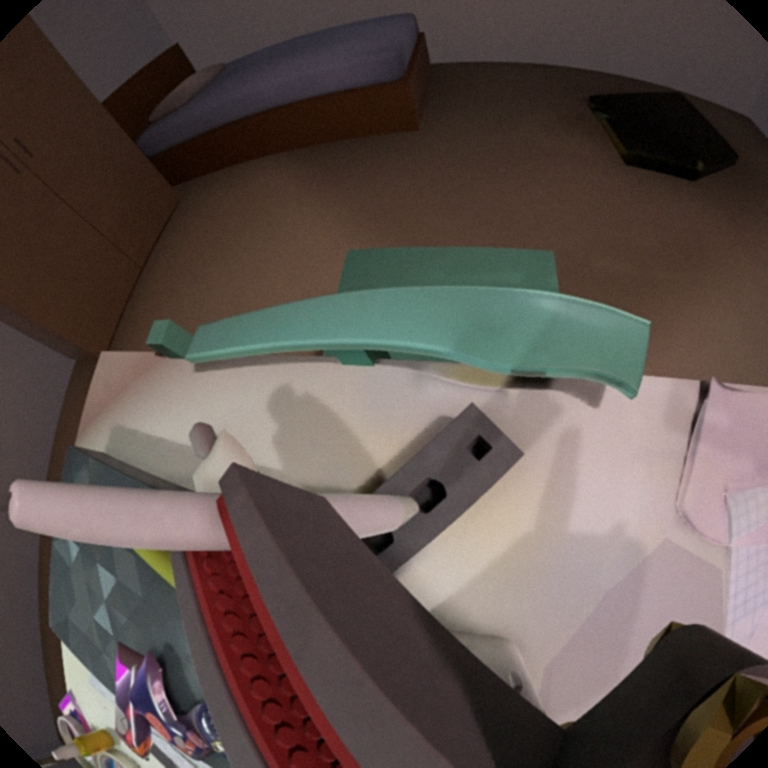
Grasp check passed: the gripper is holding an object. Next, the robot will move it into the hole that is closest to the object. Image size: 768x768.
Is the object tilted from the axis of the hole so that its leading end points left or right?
right
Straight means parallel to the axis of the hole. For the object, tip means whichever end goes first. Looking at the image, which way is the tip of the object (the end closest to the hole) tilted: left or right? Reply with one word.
right
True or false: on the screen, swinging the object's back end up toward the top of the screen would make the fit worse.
False
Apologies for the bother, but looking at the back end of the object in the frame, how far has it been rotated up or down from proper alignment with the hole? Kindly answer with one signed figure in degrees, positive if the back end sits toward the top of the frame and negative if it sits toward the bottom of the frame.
-2°
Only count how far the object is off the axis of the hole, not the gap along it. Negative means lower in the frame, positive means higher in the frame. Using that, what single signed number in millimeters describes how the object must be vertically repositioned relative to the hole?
+7 mm
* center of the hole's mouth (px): (427, 495)
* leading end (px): (409, 510)
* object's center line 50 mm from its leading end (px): (353, 517)
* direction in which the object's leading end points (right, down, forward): [0.40, 0.29, 0.87]
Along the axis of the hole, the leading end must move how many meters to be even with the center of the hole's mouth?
Unclear from nearly end-on: probably 0.001 to 0.018 m. A side view would settle it.
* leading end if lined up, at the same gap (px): (424, 494)
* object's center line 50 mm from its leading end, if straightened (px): (382, 512)
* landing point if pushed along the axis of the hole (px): (413, 510)
